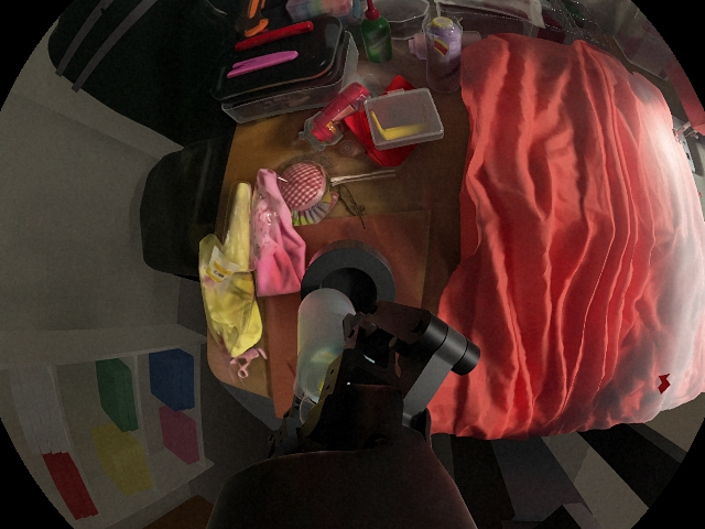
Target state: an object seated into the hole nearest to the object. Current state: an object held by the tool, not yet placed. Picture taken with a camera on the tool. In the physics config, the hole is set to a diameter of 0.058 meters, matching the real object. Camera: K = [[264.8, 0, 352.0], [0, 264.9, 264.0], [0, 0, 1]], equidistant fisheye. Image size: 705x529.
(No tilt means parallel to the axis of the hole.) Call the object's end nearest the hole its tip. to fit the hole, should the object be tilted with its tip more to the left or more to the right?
right
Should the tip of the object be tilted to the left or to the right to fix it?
The tip should be tilted to the right.
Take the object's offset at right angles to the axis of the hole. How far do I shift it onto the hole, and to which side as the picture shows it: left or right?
20.3 mm to the right
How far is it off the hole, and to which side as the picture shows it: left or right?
20.3 mm to the left
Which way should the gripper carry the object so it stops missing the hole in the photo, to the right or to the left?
It should carry it to the right.
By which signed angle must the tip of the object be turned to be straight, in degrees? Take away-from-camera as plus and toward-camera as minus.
-5°
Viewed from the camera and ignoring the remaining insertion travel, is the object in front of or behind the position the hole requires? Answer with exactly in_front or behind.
behind
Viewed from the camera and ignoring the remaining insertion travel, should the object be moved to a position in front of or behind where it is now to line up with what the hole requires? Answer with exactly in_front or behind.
in_front
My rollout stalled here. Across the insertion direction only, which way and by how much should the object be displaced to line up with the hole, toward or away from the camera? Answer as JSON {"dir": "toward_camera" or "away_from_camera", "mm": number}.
{"dir": "toward_camera", "mm": 15.4}
